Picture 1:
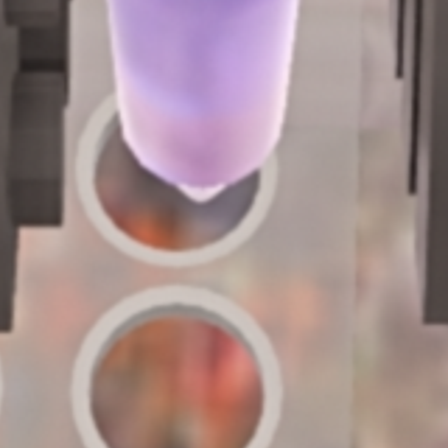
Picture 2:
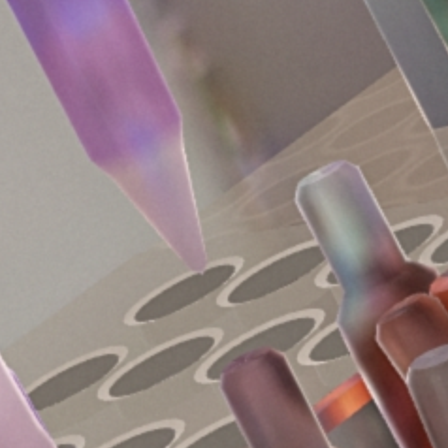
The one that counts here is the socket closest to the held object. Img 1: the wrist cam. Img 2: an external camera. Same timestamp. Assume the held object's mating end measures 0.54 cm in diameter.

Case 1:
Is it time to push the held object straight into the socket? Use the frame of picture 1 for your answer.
Yes. It's lined up and straight, so slide it straight in.

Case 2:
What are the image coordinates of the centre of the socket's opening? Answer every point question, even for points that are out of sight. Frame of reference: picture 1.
(176, 166)

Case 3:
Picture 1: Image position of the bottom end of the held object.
(200, 191)

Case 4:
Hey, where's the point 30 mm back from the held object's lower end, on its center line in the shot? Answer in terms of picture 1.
(202, 24)

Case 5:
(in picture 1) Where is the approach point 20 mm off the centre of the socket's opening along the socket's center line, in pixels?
(171, 52)

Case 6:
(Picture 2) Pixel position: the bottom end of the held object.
(202, 274)

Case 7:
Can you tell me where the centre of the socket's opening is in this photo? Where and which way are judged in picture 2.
(183, 290)

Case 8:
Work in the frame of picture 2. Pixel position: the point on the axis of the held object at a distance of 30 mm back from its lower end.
(74, 13)

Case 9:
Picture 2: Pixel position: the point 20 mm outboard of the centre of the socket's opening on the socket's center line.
(93, 120)

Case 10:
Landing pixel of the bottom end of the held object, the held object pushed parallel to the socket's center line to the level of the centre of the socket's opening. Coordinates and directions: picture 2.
(206, 280)

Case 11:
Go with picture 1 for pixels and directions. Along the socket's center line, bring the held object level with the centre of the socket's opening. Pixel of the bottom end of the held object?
(200, 195)

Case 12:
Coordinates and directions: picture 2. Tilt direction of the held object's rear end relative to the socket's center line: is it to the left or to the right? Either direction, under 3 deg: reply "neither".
neither

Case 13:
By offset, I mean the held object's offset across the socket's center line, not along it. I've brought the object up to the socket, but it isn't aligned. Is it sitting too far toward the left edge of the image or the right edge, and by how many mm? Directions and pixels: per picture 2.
The right edge, 2.5 mm
